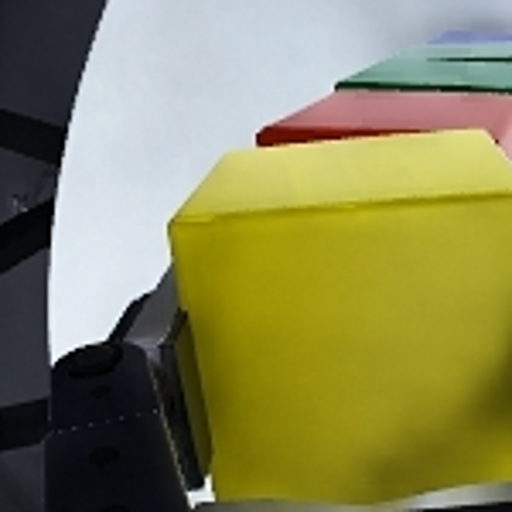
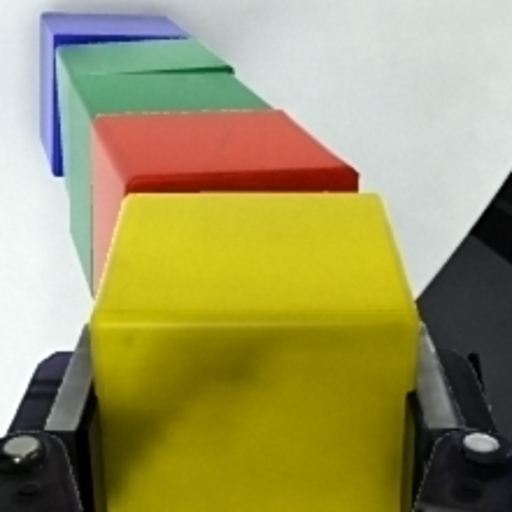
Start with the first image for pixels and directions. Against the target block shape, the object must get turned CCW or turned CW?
CW
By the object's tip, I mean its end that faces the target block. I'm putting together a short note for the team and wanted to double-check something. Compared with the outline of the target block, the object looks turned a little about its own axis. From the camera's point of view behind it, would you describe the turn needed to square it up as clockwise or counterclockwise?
Clockwise
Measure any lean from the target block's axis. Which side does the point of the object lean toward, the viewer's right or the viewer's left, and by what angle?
The viewer's left, 17.0°
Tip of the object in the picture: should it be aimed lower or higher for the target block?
higher
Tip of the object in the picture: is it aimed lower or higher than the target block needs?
lower
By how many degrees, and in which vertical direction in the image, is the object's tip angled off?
3.0° down
